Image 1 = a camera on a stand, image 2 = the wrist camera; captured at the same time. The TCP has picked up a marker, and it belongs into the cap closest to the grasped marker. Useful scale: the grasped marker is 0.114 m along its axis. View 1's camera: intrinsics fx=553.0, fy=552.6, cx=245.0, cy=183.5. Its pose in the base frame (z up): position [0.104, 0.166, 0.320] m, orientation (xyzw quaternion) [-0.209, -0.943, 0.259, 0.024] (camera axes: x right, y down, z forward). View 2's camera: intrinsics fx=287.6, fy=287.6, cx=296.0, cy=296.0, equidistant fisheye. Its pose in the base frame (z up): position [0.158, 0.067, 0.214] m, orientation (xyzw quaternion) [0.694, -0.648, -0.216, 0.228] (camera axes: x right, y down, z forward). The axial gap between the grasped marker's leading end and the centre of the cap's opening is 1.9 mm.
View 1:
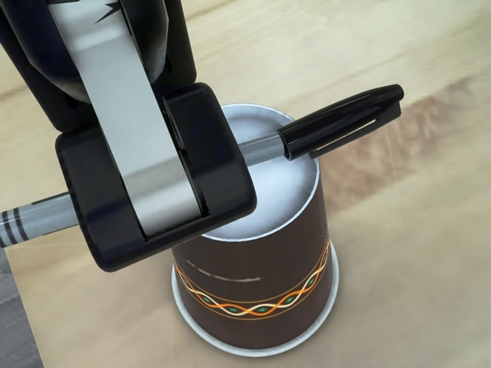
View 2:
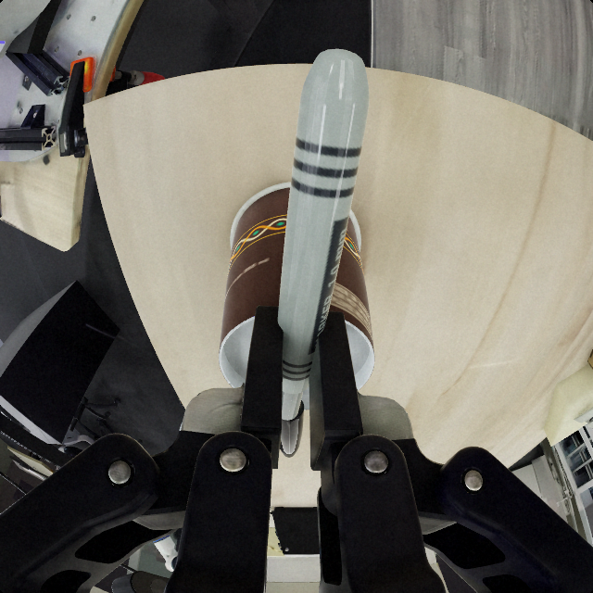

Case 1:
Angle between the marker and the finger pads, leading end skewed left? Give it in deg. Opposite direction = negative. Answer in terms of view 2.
+0.3
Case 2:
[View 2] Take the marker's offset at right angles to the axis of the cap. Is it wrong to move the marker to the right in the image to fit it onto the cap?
No
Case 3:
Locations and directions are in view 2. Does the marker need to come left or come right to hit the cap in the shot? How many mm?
Right, 0.7 mm
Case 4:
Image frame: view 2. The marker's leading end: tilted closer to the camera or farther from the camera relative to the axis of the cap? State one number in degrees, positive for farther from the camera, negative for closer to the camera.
+7.4
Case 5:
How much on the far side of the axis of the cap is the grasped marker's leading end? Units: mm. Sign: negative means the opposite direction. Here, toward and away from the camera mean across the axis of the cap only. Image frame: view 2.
-3.1
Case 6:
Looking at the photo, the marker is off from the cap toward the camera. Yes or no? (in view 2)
Yes
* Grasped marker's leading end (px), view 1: [279, 144]
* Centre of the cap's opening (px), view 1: [282, 145]
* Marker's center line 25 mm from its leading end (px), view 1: [214, 164]
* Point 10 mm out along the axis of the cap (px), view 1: [258, 157]
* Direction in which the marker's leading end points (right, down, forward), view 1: [0.92, -0.30, 0.24]
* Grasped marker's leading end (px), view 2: [287, 410]
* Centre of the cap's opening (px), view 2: [288, 406]
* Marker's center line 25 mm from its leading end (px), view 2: [292, 379]
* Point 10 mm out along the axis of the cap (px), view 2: [288, 392]
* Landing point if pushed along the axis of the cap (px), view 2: [287, 412]
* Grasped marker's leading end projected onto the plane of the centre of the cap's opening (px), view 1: [283, 142]
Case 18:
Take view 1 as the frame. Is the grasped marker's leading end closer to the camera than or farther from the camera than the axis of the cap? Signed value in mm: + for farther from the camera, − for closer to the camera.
-3.0
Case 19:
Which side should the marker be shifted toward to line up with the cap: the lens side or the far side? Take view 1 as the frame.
the far side
